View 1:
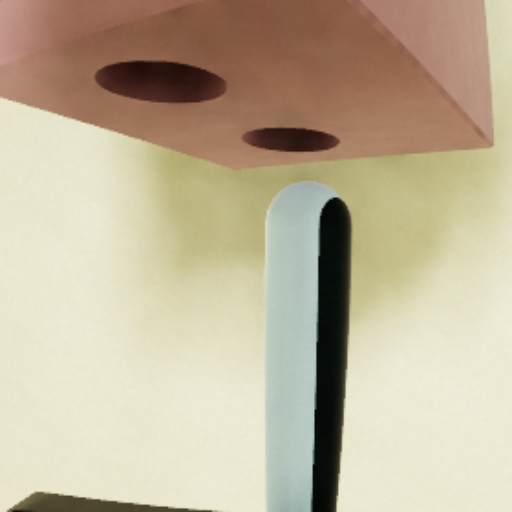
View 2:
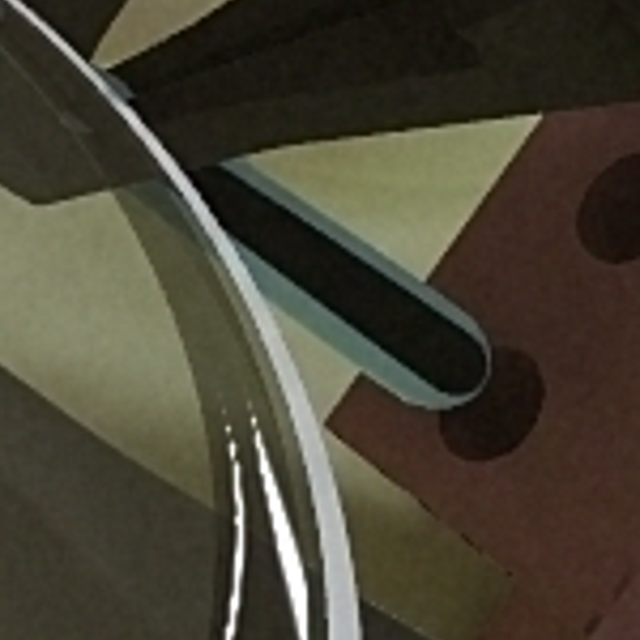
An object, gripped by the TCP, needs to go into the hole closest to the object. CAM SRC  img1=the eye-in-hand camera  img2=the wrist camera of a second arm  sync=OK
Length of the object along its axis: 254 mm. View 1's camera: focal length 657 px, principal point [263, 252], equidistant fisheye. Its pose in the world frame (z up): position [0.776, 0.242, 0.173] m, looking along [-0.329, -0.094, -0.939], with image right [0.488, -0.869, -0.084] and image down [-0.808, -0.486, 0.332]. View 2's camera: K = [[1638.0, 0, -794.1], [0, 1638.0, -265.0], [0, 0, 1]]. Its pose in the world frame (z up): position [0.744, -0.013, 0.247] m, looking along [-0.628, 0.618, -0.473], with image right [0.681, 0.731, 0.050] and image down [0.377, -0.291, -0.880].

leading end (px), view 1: [309, 182]
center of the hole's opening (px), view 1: [290, 140]
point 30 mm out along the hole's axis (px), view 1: [287, 318]
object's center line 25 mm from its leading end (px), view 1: [304, 337]
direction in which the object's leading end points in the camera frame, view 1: [0.04, -0.99, 0.15]
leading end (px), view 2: [468, 381]
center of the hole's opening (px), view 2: [489, 403]
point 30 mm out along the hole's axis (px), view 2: [305, 292]
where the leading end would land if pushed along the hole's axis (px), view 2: [517, 411]
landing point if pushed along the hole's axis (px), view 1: [310, 136]
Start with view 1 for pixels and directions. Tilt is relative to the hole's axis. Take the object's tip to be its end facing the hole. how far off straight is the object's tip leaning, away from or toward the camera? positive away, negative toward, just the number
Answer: +5°
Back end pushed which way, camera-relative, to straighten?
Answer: Away from the camera.
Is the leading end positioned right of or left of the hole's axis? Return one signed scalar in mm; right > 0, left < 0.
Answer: 3
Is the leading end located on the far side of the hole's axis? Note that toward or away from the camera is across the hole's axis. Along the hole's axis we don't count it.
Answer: no
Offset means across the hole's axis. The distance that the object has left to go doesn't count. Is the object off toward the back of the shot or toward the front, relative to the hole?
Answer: Toward the front
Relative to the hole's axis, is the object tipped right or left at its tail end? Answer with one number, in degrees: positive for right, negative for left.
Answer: -1
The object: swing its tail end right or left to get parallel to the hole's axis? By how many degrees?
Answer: 1° right
